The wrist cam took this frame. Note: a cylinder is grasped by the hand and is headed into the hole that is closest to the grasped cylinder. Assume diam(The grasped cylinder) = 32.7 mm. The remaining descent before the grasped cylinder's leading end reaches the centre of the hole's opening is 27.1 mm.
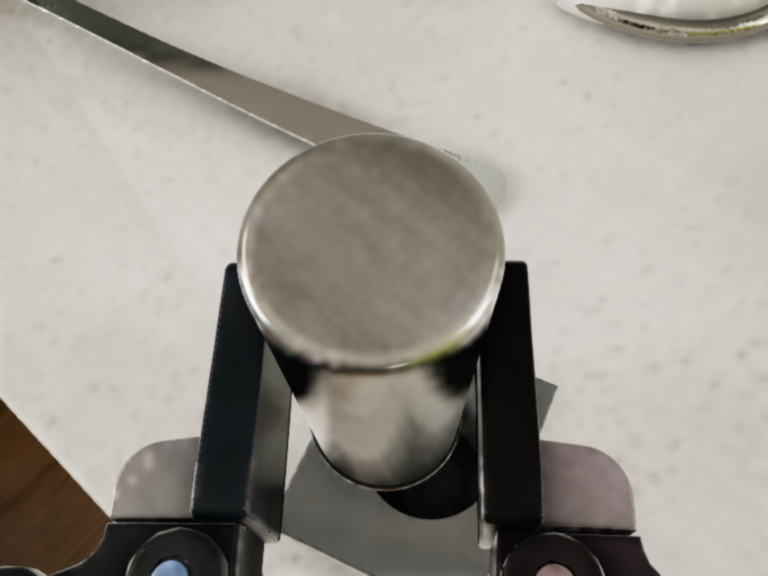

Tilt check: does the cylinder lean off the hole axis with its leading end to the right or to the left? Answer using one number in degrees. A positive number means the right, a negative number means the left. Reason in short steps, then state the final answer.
Leading end at (385, 414)
50 mm back along its center line: (378, 335)
If it were straight, that would be at (374, 333)
The difference has a component of 3.9 px to the right
At about 6.47 px/mm, that's 3.9 / 6.47 = 0.6 mm
Its tail end leans asin(0.6 / 50) = 1° that way, so its leading end points to the left
=> -1
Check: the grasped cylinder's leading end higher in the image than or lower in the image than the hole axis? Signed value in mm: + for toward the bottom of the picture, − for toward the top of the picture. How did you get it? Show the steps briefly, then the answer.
Leading end at (385, 414), hole at (429, 449)
Gap along the axis ≈ 27.1 mm
Pushed straight in, it lands at (389, 441)
Its miss has a component of 8.6 px toward the top of the picture
Scale that way ≈ 3.99 px/mm
Offset = 8.6 / 3.99 = 2.2 mm
=> -2.2
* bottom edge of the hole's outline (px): (431, 519)
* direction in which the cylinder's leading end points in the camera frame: [0.02, 0.41, 0.91]
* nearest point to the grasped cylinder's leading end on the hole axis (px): (432, 423)
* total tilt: 1°
